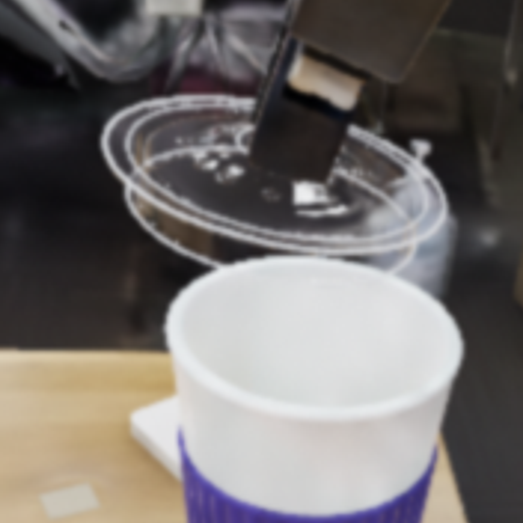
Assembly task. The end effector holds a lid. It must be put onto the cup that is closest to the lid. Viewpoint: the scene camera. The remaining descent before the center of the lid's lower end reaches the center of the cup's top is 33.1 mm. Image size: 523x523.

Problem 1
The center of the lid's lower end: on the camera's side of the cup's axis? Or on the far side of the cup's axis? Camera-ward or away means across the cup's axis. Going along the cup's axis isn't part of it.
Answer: Far side
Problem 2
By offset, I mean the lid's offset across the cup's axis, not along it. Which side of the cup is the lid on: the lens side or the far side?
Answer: the far side
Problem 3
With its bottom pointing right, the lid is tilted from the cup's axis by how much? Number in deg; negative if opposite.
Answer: -5
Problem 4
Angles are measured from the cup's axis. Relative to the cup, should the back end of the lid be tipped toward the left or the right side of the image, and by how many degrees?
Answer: Toward the left side, 5 degrees
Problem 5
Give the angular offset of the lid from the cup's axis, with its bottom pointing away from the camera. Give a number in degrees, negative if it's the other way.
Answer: -1
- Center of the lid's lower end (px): (278, 213)
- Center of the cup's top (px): (320, 326)
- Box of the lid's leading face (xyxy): [125, 149, 416, 287]
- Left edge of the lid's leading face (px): (127, 184)
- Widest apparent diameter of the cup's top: 298 px
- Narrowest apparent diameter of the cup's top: 158 px
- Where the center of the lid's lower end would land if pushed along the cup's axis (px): (275, 308)
